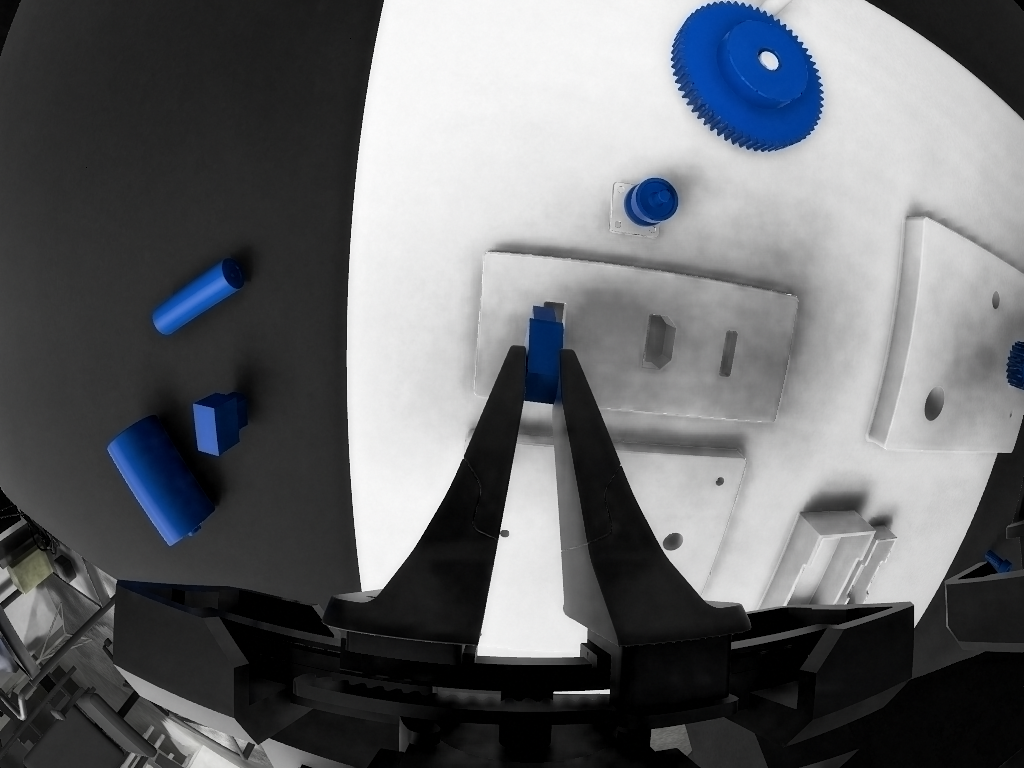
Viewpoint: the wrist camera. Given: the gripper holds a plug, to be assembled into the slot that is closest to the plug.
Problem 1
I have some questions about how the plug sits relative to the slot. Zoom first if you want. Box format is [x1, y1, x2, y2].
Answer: [490, 270, 640, 420]
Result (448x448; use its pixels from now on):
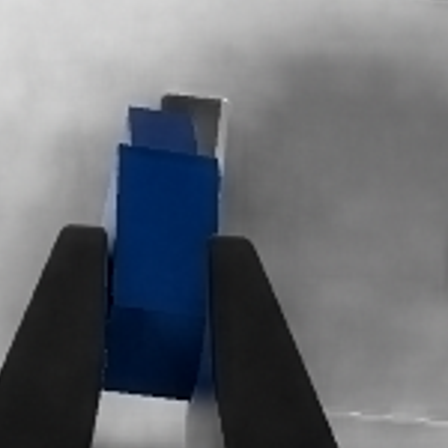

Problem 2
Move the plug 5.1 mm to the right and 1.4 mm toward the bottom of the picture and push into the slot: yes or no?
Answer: No. Swing the plug's rear end 24.9° toward the top of the picture, pivoting on its leading end. Turn it 4.3° anticlockwise, as seen from its rear end. Then make that move, and push it straight in.

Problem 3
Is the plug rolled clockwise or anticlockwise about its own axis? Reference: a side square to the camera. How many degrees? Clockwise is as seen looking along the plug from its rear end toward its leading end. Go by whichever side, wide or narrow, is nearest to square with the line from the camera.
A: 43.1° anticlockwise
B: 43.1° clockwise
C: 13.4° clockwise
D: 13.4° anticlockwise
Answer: C

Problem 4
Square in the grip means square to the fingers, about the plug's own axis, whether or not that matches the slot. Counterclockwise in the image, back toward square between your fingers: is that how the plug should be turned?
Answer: Yes

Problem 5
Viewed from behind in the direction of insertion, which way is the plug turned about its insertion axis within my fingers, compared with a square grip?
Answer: Clockwise

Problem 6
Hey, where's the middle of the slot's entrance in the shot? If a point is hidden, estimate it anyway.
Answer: (187, 183)

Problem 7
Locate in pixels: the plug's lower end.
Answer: (144, 187)

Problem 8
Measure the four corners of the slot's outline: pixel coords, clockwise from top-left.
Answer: (162, 92), (230, 100), (211, 271), (144, 264)

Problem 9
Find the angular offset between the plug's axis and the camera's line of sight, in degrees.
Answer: 33.4°

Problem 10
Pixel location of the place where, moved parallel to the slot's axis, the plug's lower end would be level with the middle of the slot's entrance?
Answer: (141, 170)
